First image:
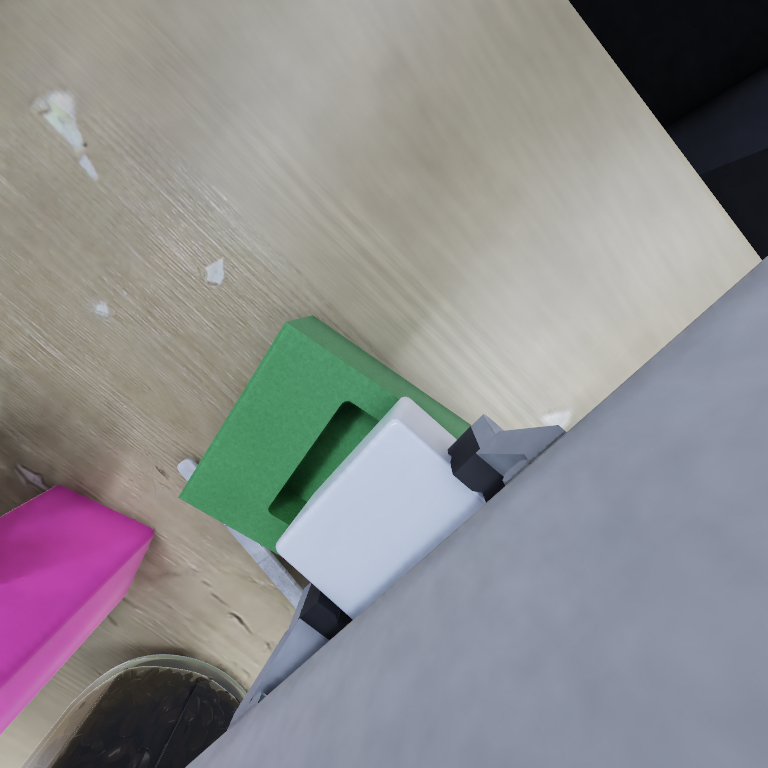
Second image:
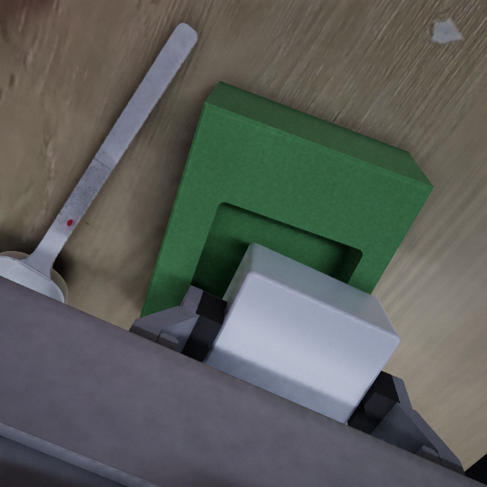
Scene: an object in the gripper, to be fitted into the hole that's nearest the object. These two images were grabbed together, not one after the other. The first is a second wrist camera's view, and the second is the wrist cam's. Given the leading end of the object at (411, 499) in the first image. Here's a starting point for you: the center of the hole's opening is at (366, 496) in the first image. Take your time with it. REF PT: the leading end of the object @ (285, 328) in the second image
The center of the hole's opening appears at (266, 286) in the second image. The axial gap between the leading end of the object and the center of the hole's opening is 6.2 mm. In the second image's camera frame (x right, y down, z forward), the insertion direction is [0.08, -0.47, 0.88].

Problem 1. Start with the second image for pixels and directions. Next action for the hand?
Tilt the object's tail end 2° left and 9° to the far side, pivoting on its leading end. Twist it 5° counterclockwise, as seen from its tail end. Shift the object 8.0 mm left and 15.3 mm to the near side. Then slide it straight in.
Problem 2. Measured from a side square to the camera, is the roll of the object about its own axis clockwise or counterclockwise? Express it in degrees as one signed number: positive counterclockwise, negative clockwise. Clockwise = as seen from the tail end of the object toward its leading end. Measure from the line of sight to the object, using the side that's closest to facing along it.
-31
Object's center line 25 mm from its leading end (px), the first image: (405, 544)
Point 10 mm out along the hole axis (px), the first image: (364, 513)
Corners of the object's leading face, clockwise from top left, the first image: (404, 393), (526, 500), (418, 594), (309, 497)
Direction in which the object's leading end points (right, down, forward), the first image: [0.16, -0.17, 0.97]
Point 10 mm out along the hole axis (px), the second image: (265, 301)
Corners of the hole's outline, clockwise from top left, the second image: (219, 200), (365, 251), (305, 359), (178, 317)
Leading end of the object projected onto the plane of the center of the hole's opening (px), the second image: (285, 318)
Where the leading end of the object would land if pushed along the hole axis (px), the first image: (410, 489)
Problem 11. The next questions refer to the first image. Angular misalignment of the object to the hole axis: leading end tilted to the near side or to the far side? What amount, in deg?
Far side, 5°
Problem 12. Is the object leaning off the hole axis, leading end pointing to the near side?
No
